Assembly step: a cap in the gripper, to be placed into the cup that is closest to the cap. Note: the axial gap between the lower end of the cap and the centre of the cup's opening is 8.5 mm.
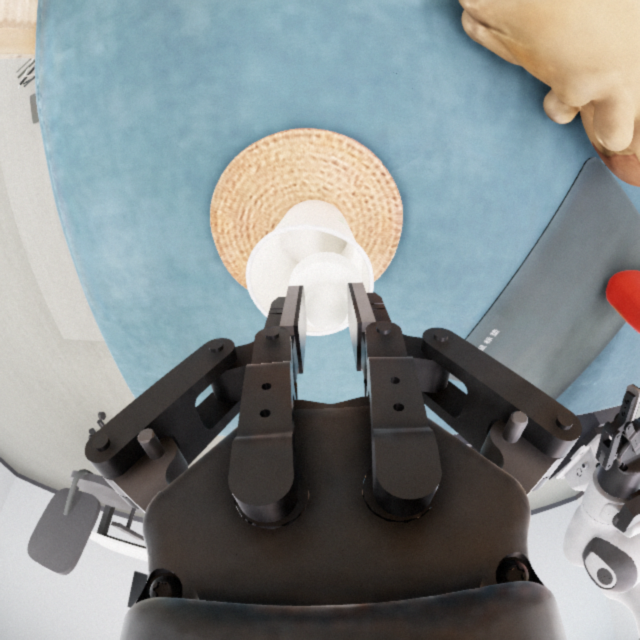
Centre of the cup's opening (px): [309, 286]
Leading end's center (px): [325, 286]
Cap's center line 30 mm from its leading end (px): [327, 314]
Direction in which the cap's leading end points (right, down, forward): [-0.01, -0.51, 0.86]
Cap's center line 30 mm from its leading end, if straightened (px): [326, 320]
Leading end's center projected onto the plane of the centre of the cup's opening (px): [325, 278]
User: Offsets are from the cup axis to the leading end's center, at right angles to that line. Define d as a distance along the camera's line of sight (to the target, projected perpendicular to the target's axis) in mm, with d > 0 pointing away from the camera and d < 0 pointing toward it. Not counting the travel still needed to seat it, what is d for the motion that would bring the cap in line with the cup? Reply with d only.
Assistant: 5.3
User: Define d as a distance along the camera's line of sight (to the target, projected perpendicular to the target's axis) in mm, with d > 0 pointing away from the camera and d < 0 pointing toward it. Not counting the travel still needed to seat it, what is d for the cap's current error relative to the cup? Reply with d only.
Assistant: -5.3
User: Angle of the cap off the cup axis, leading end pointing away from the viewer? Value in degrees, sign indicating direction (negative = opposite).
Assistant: 6.5
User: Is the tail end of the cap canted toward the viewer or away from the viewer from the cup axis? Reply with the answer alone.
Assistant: Toward
